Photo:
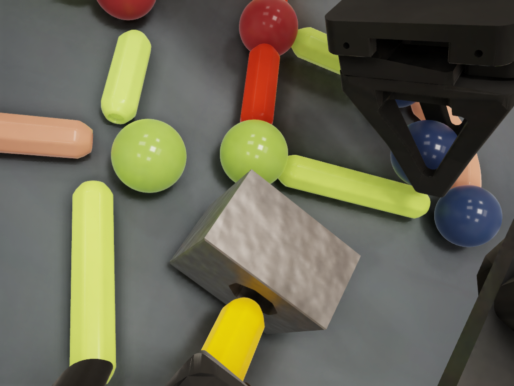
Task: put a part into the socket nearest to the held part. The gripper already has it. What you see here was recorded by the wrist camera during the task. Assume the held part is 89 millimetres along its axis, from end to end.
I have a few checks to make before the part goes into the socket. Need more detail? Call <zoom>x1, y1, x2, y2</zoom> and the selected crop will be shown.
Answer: <zoom>160, 230, 300, 370</zoom>
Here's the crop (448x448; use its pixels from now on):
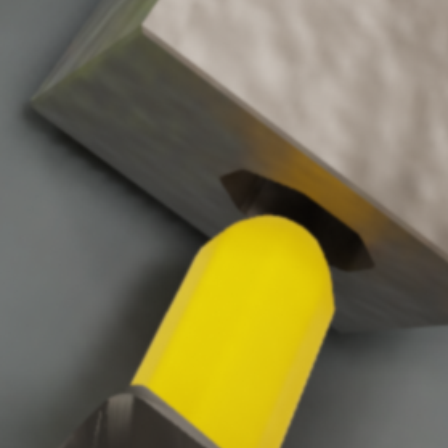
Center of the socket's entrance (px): [296, 222]
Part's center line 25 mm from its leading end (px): [210, 403]
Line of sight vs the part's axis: 54°
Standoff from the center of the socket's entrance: 2.9 mm
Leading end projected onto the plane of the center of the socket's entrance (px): [293, 225]
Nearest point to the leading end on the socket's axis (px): [285, 240]
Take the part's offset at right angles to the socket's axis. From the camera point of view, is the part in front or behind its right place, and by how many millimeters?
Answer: Behind, 1.9 mm
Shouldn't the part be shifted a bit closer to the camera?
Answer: Yes
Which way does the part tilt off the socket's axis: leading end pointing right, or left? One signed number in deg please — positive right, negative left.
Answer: -4
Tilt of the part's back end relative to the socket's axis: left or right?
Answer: Right
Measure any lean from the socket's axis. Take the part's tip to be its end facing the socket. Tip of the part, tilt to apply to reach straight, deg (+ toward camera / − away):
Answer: 21°
